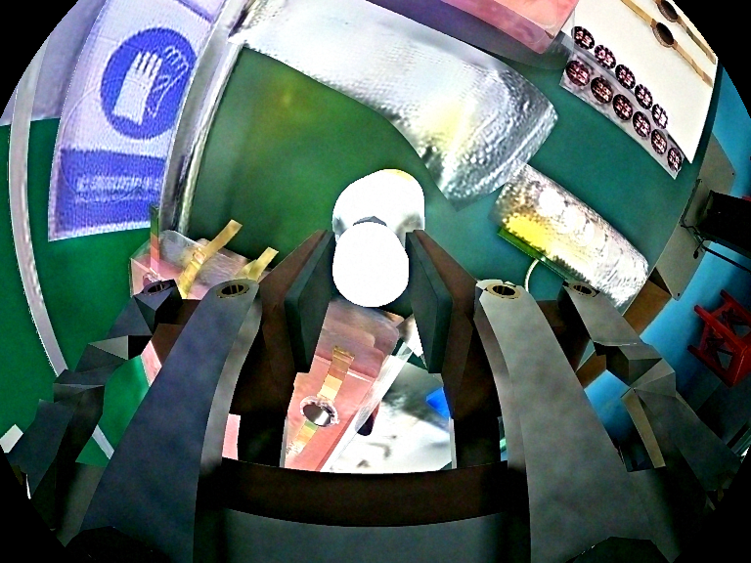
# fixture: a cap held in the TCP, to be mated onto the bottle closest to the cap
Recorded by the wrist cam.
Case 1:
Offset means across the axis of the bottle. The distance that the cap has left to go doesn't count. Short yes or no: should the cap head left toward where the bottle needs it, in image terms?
Yes
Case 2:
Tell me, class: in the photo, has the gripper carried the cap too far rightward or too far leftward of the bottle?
It has carried it too far rightward.
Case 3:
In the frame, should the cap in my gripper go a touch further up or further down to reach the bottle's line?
down
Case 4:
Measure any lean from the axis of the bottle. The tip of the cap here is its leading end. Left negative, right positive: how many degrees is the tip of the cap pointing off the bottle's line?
-14°
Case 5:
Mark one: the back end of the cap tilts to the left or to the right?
right
